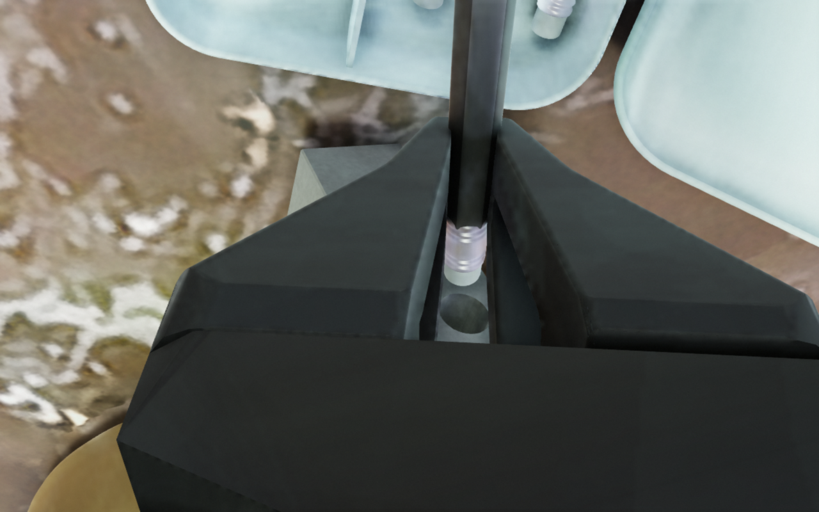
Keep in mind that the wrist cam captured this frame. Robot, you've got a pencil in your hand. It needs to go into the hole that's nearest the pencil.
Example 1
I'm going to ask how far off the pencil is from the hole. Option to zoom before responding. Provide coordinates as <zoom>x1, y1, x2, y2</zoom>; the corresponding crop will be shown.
<zoom>340, 150, 560, 370</zoom>
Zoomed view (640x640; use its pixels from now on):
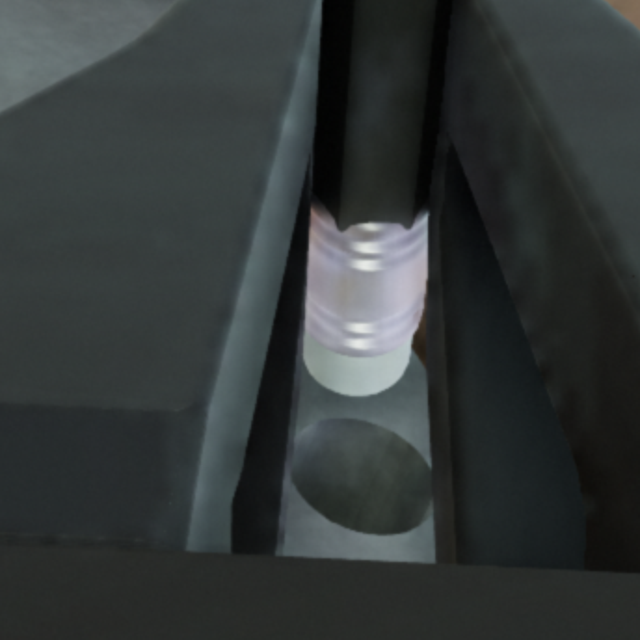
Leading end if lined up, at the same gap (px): x=402, y=384
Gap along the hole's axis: 8.8 mm
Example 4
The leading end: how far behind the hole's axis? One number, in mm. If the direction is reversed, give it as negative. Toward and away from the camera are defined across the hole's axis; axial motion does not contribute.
0.5
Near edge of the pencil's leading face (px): x=339, y=400
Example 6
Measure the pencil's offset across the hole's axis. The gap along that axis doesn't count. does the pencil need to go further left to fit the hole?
no
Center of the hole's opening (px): x=362, y=475
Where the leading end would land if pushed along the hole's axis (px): x=316, y=449
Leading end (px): x=355, y=358
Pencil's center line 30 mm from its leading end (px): x=382, y=42
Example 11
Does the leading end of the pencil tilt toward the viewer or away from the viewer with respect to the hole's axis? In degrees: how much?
Away, 15.3°
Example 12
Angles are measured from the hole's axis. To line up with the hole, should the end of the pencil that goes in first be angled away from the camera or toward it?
toward
